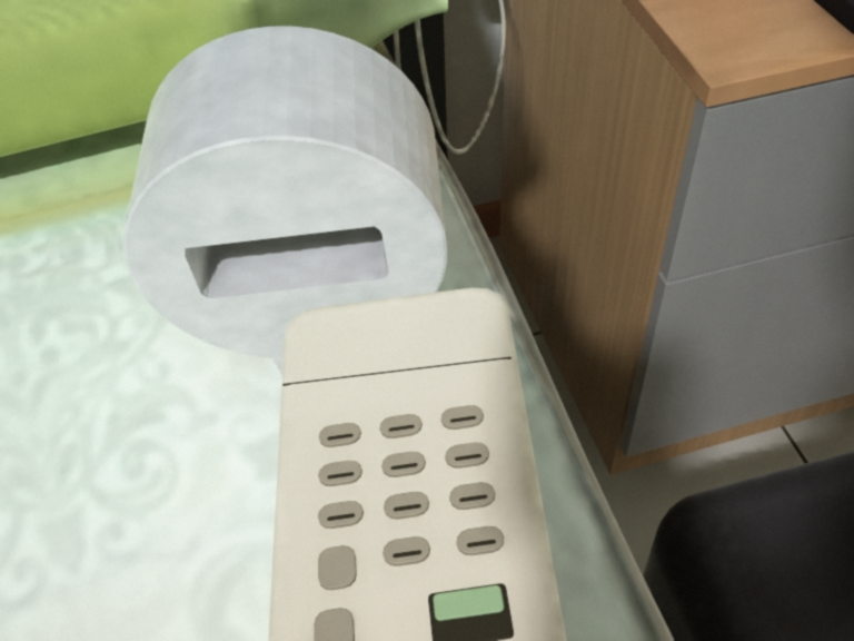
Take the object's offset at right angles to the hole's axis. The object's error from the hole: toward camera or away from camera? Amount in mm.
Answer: Toward camera, 17.8 mm.

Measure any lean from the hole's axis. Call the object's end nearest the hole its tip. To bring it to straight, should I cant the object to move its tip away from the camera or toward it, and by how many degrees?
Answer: Tip toward the camera, 4.6°

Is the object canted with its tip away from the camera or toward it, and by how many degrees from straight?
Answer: Tip away from the camera, 4.6°

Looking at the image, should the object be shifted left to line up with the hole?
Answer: Yes
